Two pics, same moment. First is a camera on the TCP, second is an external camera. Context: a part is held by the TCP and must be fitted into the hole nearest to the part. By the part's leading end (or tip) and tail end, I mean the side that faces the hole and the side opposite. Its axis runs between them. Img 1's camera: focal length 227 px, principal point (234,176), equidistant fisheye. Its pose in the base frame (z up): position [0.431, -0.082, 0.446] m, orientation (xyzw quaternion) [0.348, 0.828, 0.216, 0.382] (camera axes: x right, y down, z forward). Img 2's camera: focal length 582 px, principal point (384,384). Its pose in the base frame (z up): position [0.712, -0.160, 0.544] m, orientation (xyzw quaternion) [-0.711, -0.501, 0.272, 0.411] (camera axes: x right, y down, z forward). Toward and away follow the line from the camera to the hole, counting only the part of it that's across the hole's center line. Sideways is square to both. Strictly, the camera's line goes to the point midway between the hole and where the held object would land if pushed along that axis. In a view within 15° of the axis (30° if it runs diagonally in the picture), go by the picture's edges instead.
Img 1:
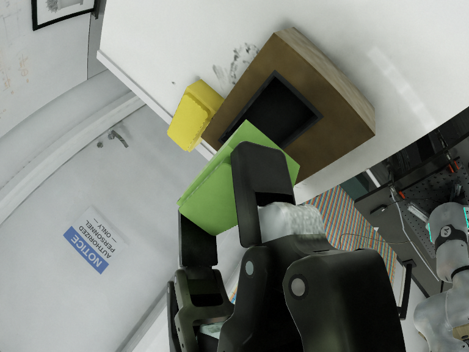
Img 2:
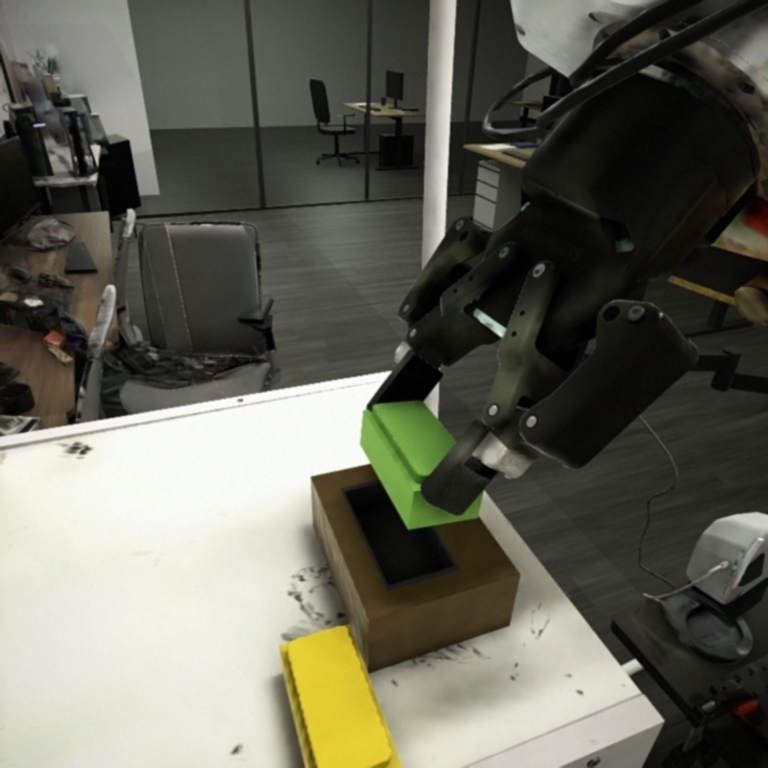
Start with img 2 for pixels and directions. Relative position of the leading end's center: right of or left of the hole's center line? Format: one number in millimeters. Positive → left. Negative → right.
-7.5

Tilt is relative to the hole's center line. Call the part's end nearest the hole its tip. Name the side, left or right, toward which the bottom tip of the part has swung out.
left

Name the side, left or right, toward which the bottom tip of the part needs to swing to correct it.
right

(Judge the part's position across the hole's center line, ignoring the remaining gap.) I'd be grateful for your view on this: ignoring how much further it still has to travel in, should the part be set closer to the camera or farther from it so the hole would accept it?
farther

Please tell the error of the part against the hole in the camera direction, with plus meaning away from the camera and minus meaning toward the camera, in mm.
-4.1 mm

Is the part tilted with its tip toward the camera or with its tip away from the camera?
It's tilted 5° with its tip toward the camera.
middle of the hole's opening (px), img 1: (262,129)
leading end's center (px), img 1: (236,174)
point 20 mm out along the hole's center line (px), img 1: (248,146)
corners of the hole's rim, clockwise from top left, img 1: (273,75), (318,117), (254,170), (220,139)
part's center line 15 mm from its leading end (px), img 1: (225,195)
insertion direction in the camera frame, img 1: [0.48, -0.62, 0.61]
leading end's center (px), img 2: (414,478)
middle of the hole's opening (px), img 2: (395,526)
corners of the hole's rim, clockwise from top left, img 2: (344,491), (401,478), (454,566), (388,585)
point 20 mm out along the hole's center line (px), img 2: (397,495)
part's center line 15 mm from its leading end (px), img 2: (418,450)
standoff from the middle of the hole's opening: 34.6 mm
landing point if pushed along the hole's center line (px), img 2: (410,533)
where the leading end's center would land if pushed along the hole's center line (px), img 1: (262,140)

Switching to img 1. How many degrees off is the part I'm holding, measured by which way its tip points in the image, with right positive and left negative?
-6°

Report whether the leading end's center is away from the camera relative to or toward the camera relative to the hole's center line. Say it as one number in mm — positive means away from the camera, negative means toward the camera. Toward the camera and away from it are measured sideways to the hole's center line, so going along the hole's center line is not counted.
7.3

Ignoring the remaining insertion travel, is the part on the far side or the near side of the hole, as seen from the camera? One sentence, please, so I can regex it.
It is on the far side.
